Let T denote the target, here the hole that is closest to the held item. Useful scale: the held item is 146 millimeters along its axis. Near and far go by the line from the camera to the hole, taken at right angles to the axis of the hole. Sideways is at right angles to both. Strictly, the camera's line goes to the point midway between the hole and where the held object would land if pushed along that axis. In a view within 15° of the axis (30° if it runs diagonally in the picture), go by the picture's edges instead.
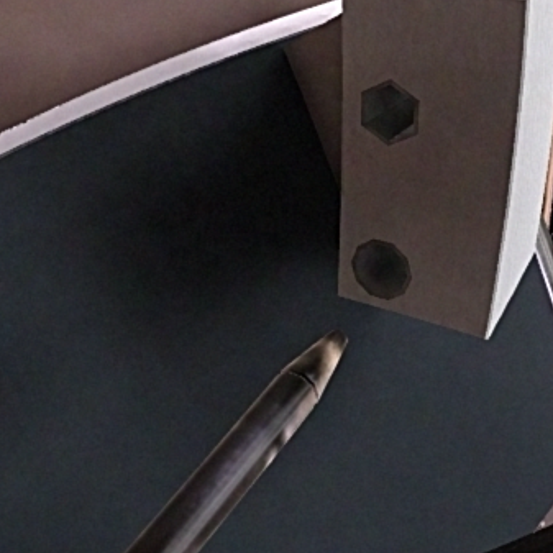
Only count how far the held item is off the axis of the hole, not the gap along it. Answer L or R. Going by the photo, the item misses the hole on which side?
R
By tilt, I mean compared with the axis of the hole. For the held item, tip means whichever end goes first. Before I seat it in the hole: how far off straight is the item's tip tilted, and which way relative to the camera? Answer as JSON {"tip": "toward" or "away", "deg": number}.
{"tip": "toward", "deg": 10}
